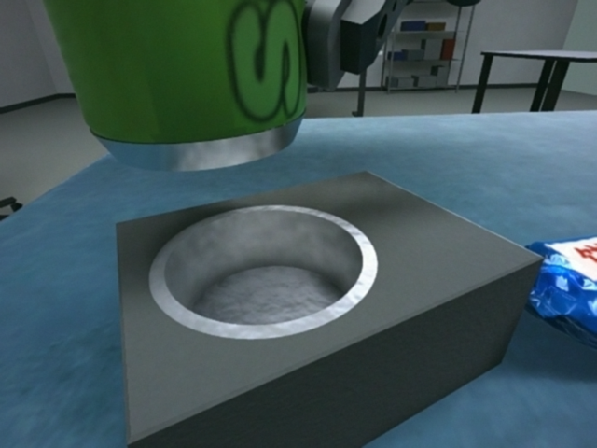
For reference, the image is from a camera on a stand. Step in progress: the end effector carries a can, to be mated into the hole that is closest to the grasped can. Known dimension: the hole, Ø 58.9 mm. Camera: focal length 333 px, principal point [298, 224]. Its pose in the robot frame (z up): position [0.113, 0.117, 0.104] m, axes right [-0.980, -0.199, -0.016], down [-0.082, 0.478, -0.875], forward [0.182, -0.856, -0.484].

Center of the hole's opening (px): [265, 253]
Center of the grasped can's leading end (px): [208, 138]
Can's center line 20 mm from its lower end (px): [194, 58]
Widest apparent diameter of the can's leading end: 188 px
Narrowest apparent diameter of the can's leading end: 52 px
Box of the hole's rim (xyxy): [164, 210, 362, 325]
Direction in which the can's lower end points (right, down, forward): [0.04, 0.86, 0.51]
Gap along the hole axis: 33.5 mm
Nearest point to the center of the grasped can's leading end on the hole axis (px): [257, 144]
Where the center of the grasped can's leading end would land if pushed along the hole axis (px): [223, 241]
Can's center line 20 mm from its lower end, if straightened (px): [197, 58]
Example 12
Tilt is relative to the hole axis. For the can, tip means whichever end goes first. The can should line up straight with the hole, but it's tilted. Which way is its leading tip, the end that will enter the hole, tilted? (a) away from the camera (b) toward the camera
a
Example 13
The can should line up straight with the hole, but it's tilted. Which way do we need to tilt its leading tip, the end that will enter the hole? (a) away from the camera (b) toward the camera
b
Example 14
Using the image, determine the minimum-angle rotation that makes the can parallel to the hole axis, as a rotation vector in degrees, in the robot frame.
[2, -1, 0]
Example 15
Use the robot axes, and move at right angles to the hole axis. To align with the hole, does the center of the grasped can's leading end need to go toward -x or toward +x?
-x
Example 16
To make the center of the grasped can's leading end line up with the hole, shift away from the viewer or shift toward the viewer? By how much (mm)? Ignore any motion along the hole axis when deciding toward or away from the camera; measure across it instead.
9.9 mm toward
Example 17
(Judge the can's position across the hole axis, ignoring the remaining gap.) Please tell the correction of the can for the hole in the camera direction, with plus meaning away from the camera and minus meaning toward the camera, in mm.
-9.9 mm
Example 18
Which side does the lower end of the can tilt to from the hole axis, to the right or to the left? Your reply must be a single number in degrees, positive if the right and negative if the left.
1.4
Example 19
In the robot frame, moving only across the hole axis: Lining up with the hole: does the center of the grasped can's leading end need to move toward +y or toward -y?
+y
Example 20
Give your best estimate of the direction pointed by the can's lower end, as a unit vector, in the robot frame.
[-0.01, -0.03, -1.00]
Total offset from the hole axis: 15.9 mm
